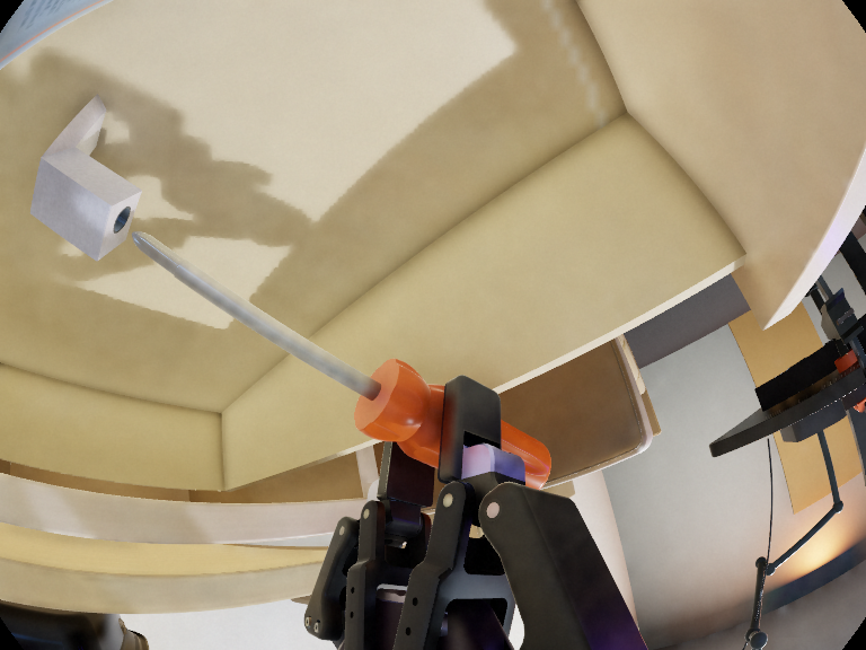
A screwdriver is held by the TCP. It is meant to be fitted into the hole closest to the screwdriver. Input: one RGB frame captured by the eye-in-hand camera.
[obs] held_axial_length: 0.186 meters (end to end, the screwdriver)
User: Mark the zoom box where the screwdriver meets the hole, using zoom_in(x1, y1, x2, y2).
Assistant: zoom_in(80, 160, 200, 280)
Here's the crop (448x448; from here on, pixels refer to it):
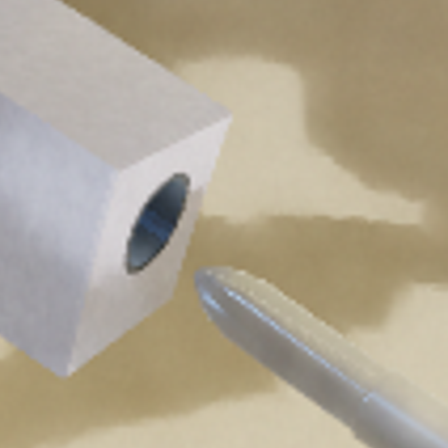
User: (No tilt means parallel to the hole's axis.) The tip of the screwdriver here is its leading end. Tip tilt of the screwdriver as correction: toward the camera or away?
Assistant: As correction, the tip should be tilted 4.3° toward the camera.
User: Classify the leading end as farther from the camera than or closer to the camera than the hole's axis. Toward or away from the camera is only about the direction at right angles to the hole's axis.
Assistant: closer
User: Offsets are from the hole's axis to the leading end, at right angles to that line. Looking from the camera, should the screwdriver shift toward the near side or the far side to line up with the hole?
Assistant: Far side
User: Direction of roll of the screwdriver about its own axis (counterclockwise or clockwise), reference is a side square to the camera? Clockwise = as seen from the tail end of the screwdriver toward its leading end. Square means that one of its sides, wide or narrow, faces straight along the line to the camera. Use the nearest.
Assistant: counterclockwise
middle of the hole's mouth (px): (157, 222)
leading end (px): (197, 273)
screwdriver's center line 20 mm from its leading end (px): (360, 393)
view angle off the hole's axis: 66.6°
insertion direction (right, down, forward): [-0.75, -0.46, -0.47]
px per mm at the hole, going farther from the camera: 4.0
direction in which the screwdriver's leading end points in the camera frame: [-0.76, -0.52, -0.39]
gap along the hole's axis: 7.2 mm
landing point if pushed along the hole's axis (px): (139, 235)
